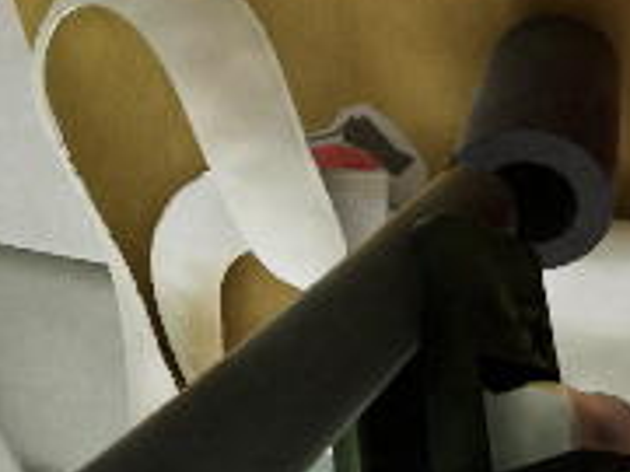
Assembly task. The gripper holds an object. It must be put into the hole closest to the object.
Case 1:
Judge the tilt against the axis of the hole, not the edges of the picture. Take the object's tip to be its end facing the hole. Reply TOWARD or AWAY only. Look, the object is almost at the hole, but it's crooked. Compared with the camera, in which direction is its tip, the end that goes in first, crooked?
AWAY
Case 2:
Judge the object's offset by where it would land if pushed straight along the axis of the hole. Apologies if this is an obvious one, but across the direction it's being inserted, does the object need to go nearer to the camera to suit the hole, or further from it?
further
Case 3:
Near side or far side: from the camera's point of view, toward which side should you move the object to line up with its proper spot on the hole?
Far side
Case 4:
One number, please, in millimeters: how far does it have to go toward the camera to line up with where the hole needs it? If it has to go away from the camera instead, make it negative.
-7.5 mm
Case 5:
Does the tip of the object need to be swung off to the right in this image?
No.
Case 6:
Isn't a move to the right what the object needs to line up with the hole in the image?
Yes
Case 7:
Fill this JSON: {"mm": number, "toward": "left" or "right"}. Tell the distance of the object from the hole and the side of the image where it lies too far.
{"mm": 8.7, "toward": "left"}
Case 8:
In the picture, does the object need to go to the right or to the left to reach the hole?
It needs to go to the right.
